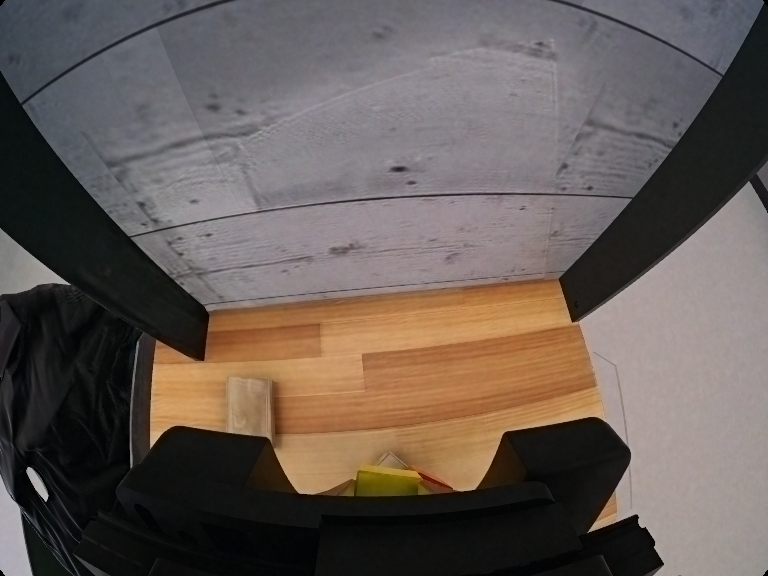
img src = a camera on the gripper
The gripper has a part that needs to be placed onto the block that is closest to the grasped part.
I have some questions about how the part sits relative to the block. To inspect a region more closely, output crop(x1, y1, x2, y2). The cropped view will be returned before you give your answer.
crop(260, 346, 490, 576)
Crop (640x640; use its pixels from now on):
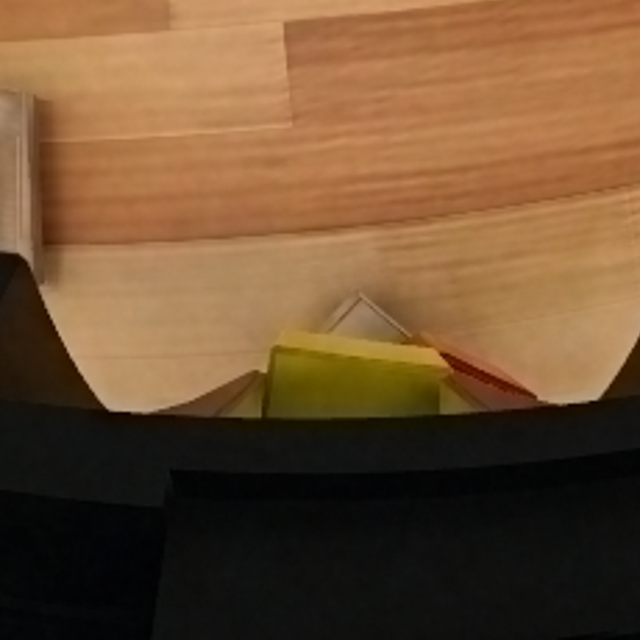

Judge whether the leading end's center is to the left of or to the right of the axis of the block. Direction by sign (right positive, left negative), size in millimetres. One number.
-18

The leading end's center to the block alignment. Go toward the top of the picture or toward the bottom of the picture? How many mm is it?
down, 10 mm

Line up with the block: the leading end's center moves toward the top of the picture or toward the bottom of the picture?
down

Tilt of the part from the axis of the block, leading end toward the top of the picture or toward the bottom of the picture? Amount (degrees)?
0°

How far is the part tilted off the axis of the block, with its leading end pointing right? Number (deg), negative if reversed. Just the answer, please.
1
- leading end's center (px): (348, 413)
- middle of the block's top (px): (443, 455)
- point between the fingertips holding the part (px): (341, 389)
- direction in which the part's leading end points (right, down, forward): [0.00, 0.43, 0.90]
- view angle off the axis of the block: 15°
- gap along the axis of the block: 4 mm
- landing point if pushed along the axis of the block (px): (348, 410)
